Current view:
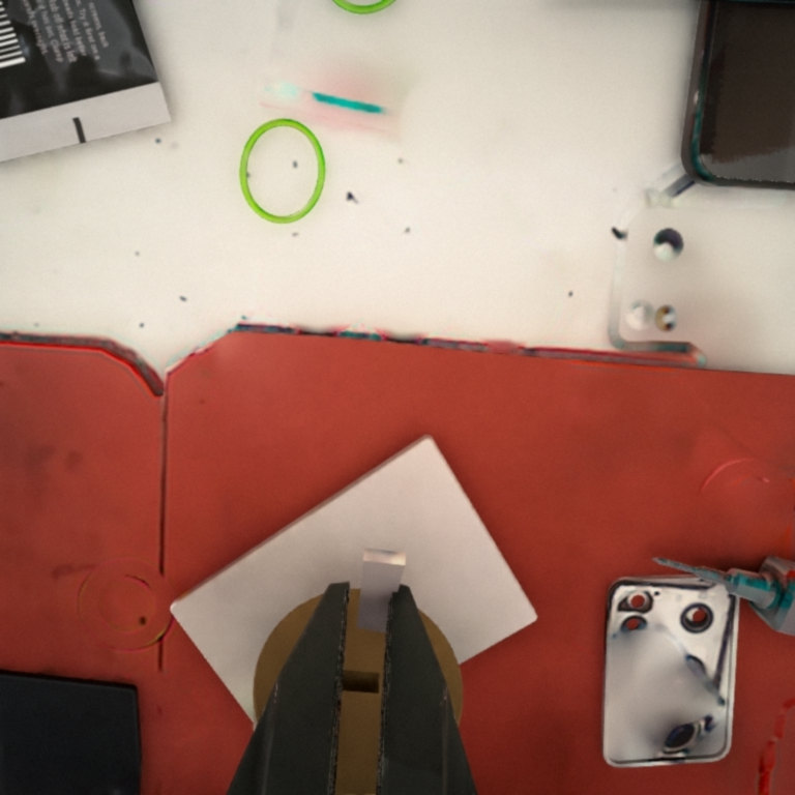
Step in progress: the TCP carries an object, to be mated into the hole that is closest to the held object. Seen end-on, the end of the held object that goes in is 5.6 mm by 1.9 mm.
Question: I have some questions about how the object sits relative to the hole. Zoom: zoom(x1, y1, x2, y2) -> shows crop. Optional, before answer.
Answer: zoom(170, 465, 500, 795)
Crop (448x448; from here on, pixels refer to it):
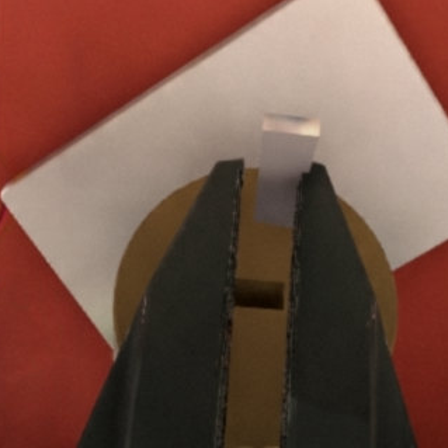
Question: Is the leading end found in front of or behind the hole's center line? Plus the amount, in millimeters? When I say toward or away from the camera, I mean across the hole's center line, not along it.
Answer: In front, 4 mm
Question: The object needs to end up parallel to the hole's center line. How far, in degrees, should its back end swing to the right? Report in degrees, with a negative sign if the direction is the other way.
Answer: 0.4
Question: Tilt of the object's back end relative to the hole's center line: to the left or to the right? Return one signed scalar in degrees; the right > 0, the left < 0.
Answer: -0.4
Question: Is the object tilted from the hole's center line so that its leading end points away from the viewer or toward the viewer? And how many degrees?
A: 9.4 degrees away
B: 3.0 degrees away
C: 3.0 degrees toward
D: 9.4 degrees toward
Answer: A
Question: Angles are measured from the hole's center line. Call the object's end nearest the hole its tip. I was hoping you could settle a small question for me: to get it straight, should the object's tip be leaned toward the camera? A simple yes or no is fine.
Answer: Yes
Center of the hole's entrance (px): [258, 294]
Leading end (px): [276, 219]
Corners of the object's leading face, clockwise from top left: [259, 210], [294, 214], [293, 228], [257, 225]
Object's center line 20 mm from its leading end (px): [287, 163]
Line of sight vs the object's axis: 18.1 degrees
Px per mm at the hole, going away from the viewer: 6.3
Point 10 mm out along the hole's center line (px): [264, 265]
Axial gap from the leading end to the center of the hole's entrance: 32 mm
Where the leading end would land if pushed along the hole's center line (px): [252, 319]
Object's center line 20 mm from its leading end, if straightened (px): [295, 137]
